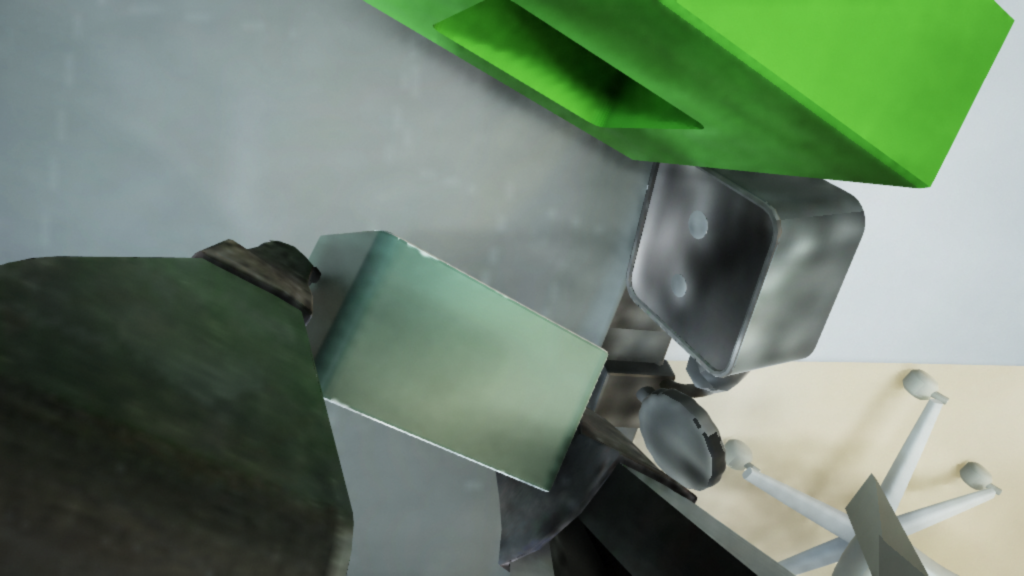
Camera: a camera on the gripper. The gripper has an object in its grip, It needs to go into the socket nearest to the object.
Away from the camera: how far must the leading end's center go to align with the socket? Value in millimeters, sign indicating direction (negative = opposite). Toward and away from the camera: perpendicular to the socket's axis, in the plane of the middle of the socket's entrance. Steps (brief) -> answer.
Leading end at (456, 289), socket at (558, 74)
Gap along the axis ≈ 38.6 mm
Pushed straight in, it lands at (567, 56)
Its miss has a component of 19.6 px towards the camera
Scale that way ≈ 1.67 px/mm
Offset = 19.6 / 1.67 = 11.7 mm
=> 11.7

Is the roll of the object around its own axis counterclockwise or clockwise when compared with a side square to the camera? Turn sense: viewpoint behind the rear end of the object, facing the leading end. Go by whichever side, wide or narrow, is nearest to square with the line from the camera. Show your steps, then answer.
Across its leading end, its midline runs from (346, 230) to (550, 339)
Square to the camera, that would run from (342, 235) to (566, 341)
So it's rolled about 22° clockwise
=> clockwise

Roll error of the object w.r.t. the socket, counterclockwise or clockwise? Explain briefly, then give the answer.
Across its leading end, its midline runs from (346, 230) to (550, 339)
Matched to the socket, that would run from (345, 230) to (552, 340)
So it's rolled about 2° clockwise
=> clockwise

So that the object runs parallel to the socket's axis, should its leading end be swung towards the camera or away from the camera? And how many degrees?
towards, 12°
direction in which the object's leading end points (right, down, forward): [0.41, -0.90, 0.16]
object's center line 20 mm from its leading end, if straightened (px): (399, 407)
